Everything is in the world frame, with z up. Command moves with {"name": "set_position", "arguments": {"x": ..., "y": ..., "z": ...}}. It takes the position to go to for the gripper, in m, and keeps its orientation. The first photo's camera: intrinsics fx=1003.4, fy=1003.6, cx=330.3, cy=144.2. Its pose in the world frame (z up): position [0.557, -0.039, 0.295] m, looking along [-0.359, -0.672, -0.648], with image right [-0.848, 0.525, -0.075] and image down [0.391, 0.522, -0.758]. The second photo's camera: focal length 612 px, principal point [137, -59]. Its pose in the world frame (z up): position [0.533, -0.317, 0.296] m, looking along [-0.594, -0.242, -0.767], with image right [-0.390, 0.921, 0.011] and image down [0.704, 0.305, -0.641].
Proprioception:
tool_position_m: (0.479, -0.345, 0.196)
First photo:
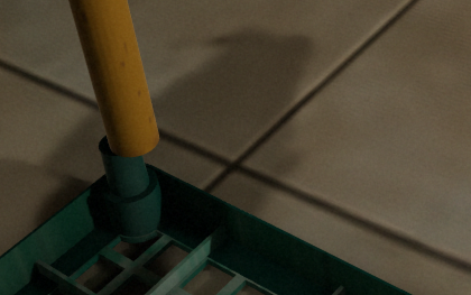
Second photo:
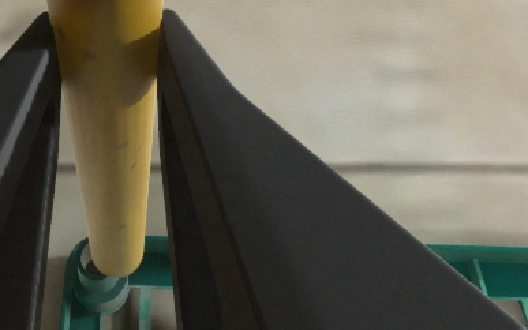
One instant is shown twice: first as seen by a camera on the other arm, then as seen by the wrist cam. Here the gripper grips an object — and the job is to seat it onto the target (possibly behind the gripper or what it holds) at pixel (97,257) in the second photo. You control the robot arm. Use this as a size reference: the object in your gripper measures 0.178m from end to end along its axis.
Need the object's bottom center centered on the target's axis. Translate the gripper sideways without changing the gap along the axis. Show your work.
Now at (0.479, -0.345, 0.196)
Move by (0.005, -0.006, 0.000)
x: 0.479 + 0.005 = 0.484
y: -0.345 - 0.006 = -0.351
z: 0.196 + 0.000 = 0.196
=> {"name": "set_position", "arguments": {"x": 0.484, "y": -0.351, "z": 0.196}}
